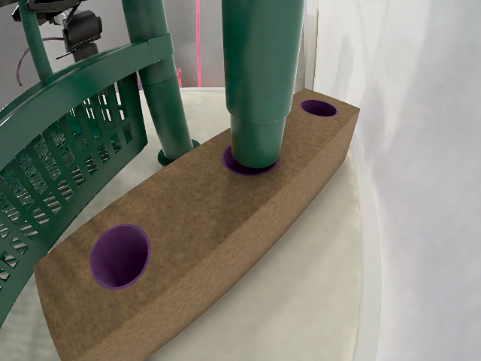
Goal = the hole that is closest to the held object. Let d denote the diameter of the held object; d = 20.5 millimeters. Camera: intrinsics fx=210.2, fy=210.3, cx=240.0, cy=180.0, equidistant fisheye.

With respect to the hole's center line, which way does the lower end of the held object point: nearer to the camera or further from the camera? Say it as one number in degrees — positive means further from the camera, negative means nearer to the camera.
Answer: 5

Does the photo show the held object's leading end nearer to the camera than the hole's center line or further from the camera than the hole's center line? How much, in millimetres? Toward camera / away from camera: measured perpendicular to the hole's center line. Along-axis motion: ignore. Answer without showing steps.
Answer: nearer, 1.0 mm

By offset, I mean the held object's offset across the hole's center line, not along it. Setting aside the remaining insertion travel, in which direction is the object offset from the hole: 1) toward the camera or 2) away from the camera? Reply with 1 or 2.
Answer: 1

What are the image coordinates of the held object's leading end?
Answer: (255, 150)

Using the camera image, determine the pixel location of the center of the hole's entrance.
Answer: (250, 155)

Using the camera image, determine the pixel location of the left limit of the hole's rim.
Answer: (223, 156)

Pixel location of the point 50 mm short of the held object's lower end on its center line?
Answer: (262, 9)

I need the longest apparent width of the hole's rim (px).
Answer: 54 px

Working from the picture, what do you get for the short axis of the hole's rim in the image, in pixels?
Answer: 34 px

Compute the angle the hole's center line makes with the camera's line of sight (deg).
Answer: 51 degrees

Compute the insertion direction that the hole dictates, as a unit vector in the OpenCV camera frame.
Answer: [0.05, 0.70, 0.72]

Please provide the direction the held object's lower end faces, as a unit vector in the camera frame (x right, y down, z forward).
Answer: [0.00, 0.63, 0.78]

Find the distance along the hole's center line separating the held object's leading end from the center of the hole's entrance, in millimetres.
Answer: 3.3 mm

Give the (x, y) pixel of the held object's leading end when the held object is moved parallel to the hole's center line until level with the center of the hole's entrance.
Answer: (255, 157)

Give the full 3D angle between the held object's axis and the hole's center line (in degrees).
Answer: 6 degrees
